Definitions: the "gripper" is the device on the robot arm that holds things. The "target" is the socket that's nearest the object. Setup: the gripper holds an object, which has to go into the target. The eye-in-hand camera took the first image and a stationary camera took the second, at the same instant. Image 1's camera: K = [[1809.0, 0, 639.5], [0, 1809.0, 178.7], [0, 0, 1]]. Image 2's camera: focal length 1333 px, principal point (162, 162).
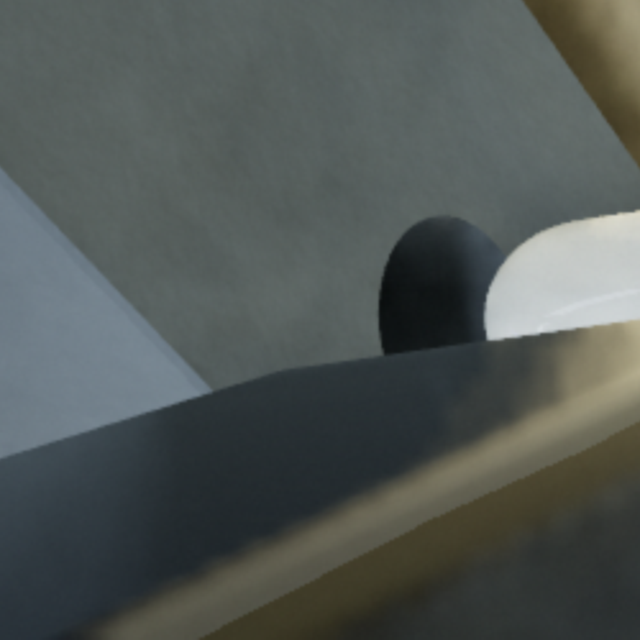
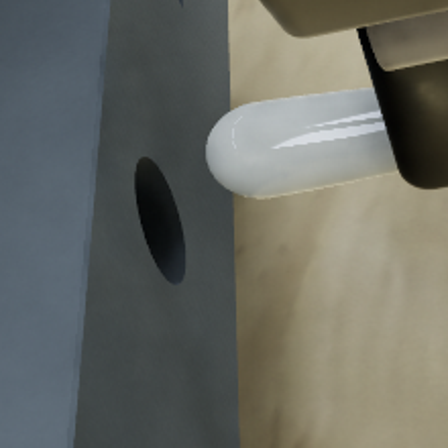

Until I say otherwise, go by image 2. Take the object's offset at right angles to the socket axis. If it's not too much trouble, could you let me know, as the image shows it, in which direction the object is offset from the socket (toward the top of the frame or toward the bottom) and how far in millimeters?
Toward the top of the frame, 6 mm

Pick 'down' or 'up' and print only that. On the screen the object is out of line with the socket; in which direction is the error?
up

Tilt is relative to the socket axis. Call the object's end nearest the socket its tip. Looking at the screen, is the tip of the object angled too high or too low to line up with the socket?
Too high

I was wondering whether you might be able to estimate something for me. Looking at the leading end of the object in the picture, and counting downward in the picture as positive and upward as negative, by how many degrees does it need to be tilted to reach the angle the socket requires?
+7°
